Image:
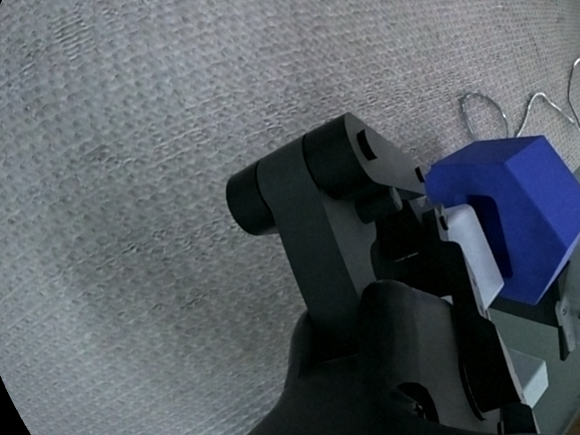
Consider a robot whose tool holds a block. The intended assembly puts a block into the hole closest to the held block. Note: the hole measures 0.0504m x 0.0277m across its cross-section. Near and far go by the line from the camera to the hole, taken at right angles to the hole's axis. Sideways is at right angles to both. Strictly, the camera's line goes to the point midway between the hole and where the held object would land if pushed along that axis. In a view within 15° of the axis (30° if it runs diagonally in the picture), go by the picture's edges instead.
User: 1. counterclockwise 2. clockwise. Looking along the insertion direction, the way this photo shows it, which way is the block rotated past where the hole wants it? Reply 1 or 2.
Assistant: 1
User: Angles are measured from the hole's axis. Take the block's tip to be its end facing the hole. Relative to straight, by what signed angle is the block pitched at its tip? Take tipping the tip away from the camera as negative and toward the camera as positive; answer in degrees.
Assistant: -10.5°
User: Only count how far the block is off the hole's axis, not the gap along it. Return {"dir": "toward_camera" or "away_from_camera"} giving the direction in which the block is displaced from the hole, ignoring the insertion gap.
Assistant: {"dir": "away_from_camera"}
